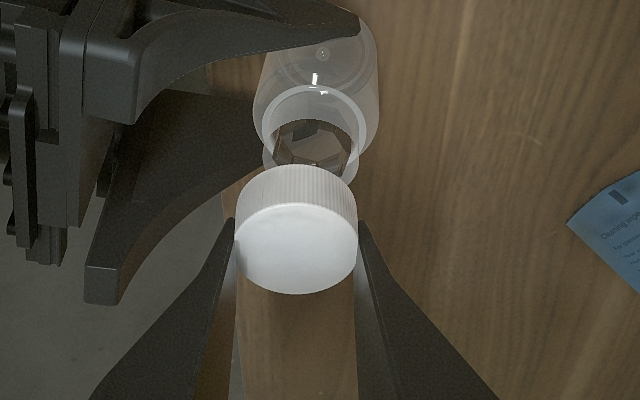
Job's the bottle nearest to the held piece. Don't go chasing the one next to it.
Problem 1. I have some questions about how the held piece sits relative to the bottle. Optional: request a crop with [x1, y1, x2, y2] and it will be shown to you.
[210, 60, 440, 290]
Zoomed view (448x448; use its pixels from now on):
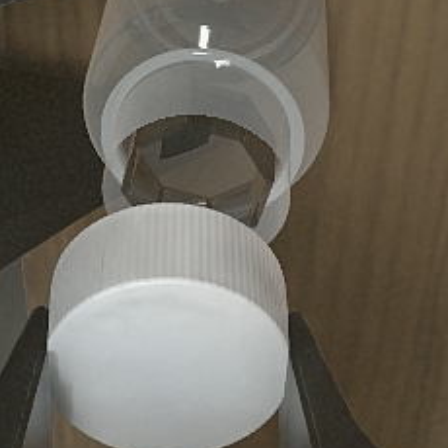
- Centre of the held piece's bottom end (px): (168, 295)
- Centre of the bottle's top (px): (197, 186)
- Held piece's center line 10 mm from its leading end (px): (168, 338)
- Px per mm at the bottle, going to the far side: 4.8
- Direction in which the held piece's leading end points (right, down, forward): [-0.02, -0.64, 0.77]
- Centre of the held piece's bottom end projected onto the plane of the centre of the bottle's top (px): (179, 210)

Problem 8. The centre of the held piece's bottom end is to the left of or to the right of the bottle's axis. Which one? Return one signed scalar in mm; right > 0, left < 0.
-2.7

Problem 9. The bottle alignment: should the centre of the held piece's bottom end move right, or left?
Right

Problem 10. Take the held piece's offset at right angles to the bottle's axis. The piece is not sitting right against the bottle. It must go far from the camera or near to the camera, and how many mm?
Near to the camera, by 5.5 mm.

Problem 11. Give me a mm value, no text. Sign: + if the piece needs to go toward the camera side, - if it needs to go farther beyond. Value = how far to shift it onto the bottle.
5.5

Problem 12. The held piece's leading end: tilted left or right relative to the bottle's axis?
Left
